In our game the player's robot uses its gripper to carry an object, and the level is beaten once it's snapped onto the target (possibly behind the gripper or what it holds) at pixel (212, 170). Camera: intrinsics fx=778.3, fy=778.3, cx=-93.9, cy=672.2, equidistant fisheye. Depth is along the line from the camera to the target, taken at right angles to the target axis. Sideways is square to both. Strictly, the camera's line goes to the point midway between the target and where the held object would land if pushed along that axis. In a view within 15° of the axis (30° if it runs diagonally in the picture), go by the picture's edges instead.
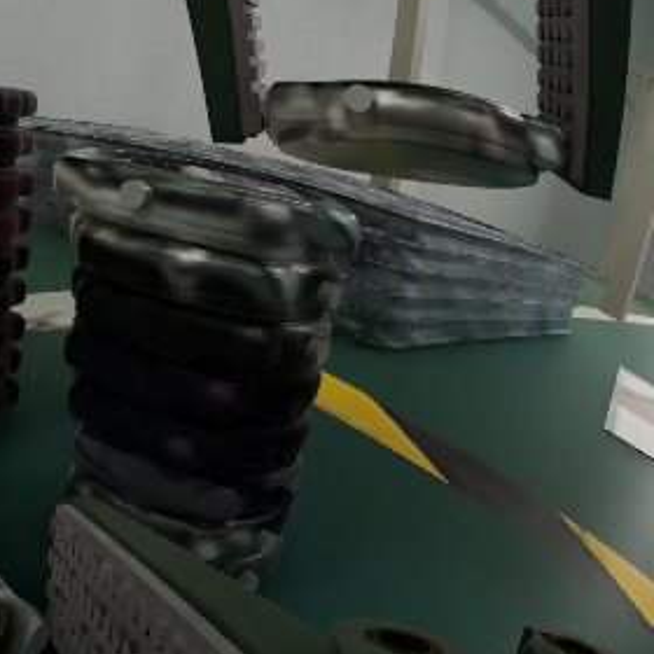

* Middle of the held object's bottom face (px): [408, 166]
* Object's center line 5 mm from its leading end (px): [407, 136]
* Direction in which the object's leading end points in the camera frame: [0.07, 0.86, 0.51]
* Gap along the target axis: 0.94 cm
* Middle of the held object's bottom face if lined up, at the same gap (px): [220, 115]
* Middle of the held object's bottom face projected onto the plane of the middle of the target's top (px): [397, 219]

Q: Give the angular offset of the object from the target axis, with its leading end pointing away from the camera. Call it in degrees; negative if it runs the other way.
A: -9

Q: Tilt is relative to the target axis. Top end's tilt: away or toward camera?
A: away

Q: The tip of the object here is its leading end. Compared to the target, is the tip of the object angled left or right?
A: Right.

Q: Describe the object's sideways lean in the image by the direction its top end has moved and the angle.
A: Left, 11°
